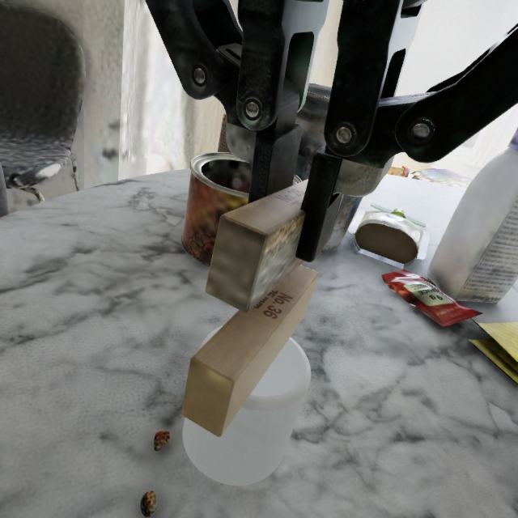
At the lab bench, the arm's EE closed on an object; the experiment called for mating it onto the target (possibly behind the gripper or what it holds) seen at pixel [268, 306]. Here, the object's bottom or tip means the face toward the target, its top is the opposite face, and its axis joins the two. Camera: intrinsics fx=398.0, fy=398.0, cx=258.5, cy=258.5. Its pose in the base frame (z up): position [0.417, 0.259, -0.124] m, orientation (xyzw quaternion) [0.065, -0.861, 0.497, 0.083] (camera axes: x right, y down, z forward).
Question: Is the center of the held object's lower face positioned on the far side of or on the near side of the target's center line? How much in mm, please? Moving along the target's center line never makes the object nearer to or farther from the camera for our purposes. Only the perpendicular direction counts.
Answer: far side, 11.3 mm
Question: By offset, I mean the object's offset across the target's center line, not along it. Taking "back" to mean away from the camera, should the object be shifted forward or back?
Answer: forward
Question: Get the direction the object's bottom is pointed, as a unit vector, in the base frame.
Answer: [0.02, 0.05, -1.00]
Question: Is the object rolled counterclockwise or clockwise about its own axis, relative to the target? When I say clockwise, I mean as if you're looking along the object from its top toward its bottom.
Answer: clockwise
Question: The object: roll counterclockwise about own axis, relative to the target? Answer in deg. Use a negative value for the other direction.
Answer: -1.6
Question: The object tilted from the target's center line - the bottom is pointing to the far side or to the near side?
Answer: near side
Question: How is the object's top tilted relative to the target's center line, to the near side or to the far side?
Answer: far side
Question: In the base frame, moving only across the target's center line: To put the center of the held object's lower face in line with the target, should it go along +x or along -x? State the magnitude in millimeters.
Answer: +x, 1.0 mm
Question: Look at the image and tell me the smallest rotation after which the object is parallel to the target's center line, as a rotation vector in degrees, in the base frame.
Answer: [-3, 1, 0]
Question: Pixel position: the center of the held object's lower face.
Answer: (278, 261)
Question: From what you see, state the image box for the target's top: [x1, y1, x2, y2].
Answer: [187, 258, 321, 383]
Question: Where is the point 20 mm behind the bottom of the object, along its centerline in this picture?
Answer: (293, 210)
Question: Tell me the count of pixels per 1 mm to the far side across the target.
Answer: 1.7
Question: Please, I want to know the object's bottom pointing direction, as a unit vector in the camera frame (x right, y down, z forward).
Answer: [-0.23, 0.86, 0.45]
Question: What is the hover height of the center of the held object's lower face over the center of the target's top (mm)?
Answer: 12.1 mm
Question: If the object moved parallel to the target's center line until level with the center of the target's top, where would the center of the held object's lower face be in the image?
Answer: (271, 288)
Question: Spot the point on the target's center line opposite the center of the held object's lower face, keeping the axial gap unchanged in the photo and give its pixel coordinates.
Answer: (276, 277)
